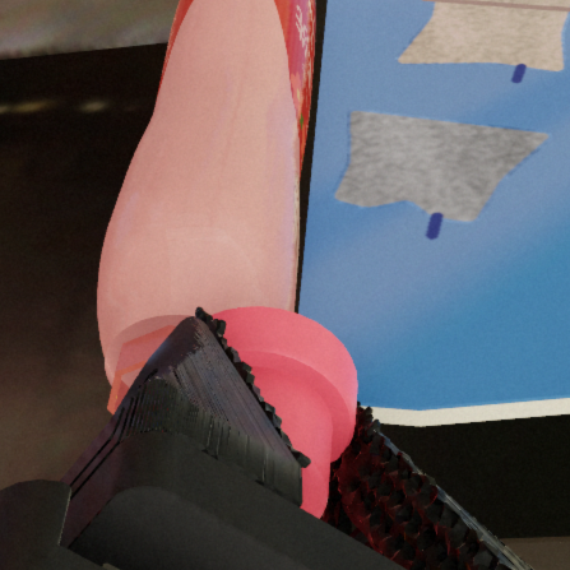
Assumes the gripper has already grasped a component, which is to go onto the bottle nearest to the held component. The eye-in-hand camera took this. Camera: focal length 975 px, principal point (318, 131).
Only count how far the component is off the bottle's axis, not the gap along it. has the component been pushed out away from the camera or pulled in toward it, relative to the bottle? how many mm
pulled in toward the camera, 18.3 mm
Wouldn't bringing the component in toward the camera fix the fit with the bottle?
No
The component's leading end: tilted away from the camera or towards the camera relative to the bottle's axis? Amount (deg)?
away, 5 degrees
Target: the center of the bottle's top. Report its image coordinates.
(178, 405)
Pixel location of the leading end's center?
(262, 380)
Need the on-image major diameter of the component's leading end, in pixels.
189 px
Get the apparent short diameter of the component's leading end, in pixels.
139 px
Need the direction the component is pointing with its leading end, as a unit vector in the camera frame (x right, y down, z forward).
[0.06, -0.49, 0.87]
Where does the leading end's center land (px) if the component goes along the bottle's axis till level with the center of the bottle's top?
(265, 357)
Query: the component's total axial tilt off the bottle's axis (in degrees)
5 degrees
